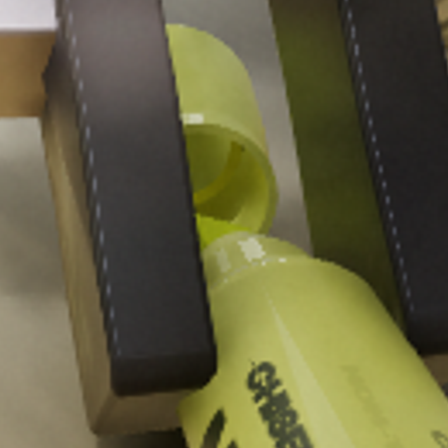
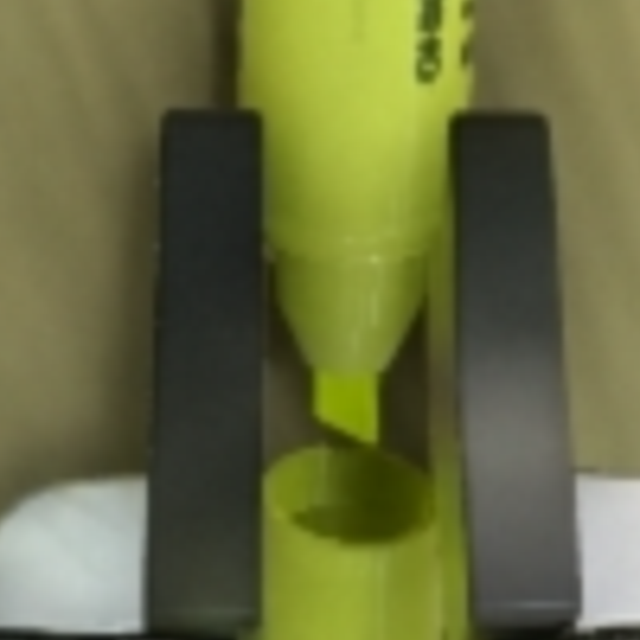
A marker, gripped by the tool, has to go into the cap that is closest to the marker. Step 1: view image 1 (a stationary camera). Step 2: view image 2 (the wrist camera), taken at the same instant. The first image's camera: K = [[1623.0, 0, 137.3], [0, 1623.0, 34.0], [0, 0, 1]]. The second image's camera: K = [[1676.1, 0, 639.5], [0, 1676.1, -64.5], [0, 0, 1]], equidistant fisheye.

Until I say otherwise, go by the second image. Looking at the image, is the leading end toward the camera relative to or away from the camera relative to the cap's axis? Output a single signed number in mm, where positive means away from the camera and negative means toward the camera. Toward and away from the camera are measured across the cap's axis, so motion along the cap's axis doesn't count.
0
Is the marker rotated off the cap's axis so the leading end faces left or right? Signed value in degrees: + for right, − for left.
4
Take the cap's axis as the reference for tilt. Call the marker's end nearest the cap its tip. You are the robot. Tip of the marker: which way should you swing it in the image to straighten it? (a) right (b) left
b
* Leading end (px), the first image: (205, 229)
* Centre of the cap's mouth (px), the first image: (195, 201)
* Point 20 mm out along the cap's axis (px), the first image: (233, 307)
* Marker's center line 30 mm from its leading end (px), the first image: (299, 420)
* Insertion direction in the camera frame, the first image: [-0.11, -0.31, 0.94]
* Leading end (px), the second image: (357, 436)
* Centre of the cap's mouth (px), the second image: (351, 494)
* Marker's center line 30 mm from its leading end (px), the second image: (367, 93)
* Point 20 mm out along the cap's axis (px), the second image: (371, 286)
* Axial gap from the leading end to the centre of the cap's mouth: 6 mm
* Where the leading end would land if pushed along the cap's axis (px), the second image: (352, 495)
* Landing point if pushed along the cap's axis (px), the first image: (194, 200)
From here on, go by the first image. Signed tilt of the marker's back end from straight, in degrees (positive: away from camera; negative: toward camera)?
+2°
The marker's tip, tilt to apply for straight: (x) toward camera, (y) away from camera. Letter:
y
